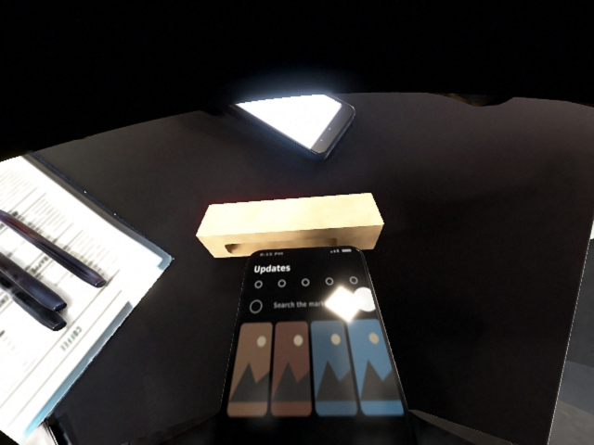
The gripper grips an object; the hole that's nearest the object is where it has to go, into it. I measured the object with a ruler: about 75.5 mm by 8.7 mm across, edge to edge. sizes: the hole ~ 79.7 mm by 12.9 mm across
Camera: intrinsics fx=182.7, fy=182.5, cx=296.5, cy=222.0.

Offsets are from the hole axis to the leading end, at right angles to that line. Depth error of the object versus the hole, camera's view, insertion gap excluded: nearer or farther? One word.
nearer
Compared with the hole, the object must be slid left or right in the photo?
Left
